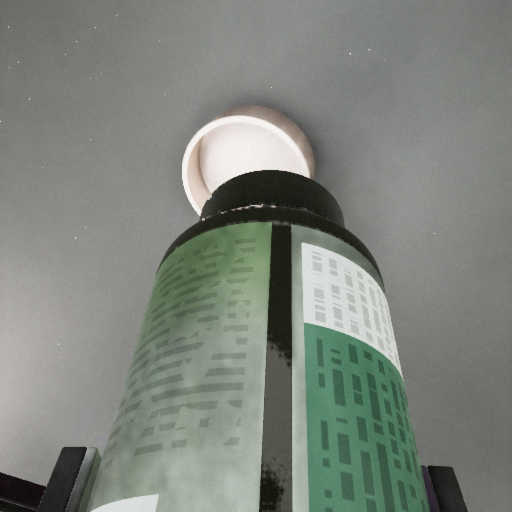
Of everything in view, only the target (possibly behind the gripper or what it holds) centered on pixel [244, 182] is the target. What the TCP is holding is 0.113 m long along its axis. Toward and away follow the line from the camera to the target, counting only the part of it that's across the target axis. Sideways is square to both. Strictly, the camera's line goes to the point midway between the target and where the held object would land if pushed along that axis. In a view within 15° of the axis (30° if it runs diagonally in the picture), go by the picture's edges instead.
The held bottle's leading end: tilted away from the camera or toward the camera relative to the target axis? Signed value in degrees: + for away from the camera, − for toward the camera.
-7

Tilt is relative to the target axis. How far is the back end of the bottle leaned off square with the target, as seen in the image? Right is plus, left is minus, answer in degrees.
13°

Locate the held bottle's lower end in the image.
(271, 229)

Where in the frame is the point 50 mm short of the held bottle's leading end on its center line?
(265, 362)

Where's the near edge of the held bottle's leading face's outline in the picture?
(304, 175)

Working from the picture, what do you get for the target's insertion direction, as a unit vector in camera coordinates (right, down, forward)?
[0.22, -0.54, 0.82]

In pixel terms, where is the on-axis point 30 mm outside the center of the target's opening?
(223, 217)

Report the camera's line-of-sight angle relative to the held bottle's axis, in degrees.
42°

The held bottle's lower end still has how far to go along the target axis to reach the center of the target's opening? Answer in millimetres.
33 mm

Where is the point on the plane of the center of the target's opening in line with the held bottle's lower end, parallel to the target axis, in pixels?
(287, 189)

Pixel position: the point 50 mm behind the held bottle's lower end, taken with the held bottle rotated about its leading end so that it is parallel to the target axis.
(231, 331)
